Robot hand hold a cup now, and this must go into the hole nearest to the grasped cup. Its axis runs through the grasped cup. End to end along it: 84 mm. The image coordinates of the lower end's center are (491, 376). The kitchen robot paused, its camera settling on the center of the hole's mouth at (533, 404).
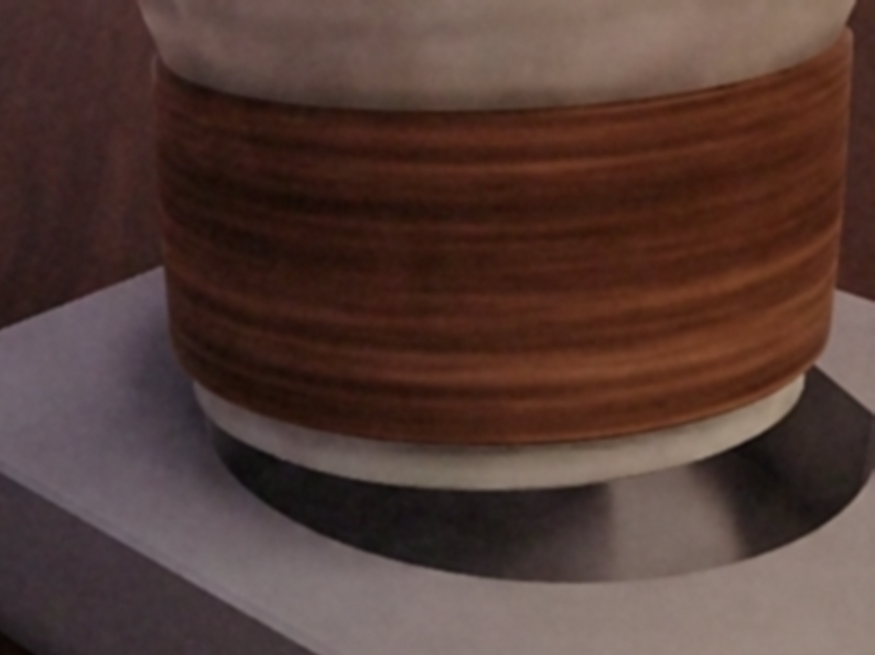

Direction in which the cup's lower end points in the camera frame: [0.07, 0.90, 0.42]
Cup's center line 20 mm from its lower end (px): (491, 196)
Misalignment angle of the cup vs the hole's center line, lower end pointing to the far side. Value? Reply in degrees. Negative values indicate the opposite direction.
-6.2
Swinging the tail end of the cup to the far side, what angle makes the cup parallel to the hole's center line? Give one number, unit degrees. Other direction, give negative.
-6.2
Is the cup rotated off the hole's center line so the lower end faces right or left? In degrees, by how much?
3.2° right
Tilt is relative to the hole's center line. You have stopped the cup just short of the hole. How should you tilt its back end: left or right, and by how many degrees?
Right, 3.2°
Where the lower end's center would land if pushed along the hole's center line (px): (489, 407)
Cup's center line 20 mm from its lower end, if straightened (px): (502, 203)
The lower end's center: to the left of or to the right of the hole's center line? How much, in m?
0.0047 m left
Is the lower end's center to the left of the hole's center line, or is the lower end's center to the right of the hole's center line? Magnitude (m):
0.0047 m left
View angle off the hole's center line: 62.4°
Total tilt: 7.0°
